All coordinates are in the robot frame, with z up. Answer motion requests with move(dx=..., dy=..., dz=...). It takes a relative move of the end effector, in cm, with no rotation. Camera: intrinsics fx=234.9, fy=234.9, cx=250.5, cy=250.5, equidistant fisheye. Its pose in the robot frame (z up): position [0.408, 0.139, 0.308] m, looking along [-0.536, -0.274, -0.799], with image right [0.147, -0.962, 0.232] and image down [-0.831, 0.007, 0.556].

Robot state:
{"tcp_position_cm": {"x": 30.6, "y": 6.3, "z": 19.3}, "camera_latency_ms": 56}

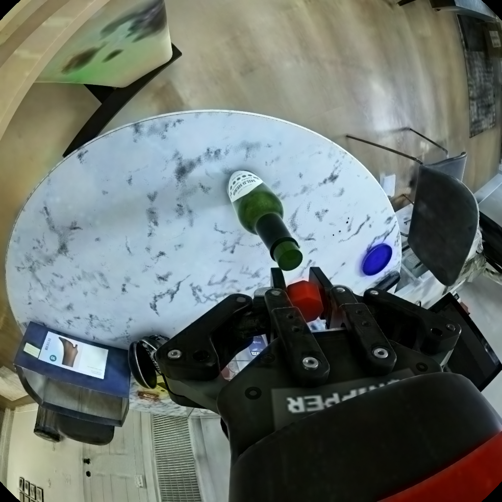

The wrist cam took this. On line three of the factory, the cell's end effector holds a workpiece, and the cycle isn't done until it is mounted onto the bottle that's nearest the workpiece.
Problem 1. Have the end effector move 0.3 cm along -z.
move(dx=0.0, dy=0.0, dz=-0.3)
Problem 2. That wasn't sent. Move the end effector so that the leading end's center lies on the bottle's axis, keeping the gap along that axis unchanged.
move(dx=0.0, dy=-0.7, dz=0.0)
